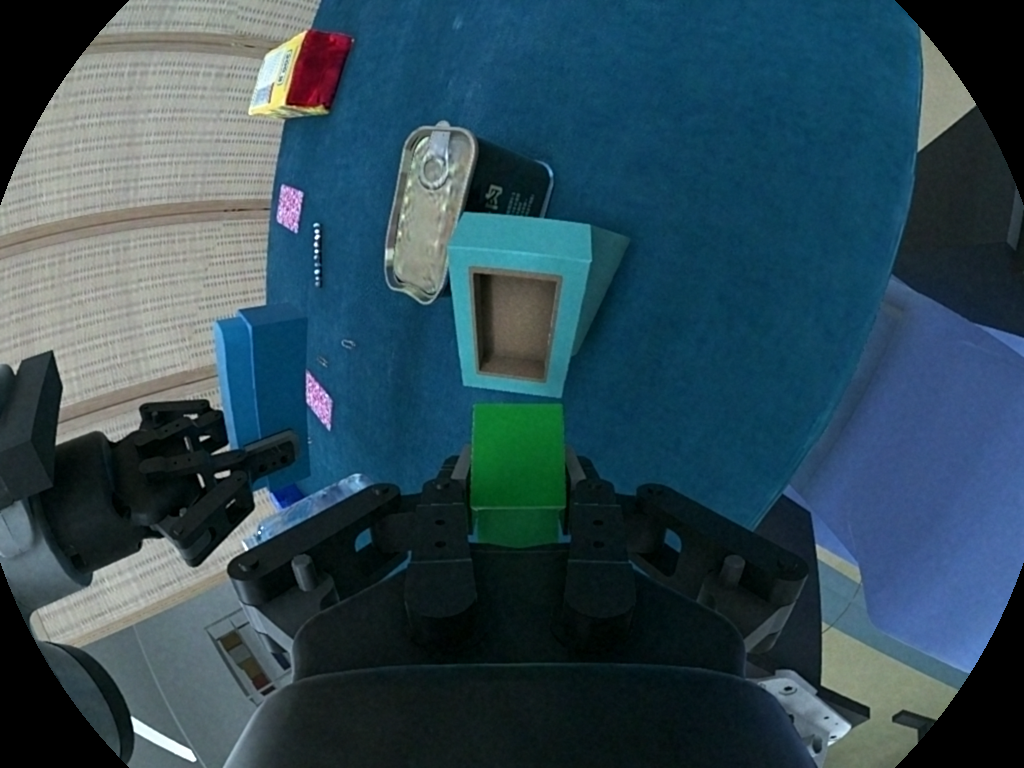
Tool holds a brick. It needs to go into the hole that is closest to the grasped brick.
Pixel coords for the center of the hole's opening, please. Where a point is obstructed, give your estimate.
(512, 332)
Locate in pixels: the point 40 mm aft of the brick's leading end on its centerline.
(517, 523)
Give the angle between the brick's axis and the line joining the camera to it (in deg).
74 degrees
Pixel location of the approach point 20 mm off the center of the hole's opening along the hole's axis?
(506, 365)
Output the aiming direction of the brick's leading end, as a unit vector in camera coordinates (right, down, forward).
[0.01, -0.92, 0.38]
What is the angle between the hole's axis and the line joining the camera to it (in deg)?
47 degrees
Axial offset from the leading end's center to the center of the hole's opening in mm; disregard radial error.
42.7 mm
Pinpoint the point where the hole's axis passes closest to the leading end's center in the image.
(497, 410)
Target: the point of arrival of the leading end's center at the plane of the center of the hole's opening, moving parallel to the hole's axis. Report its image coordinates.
(529, 351)
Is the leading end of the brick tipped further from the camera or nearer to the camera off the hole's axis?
nearer
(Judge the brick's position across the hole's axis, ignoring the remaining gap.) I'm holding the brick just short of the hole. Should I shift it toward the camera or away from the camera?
I should shift it toward the camera.
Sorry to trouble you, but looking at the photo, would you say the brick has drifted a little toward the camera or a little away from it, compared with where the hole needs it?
away
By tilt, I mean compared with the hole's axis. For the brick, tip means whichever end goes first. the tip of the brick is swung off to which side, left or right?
left
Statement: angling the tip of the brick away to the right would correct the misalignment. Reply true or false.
true
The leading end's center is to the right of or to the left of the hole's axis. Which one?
right
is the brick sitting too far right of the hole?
yes
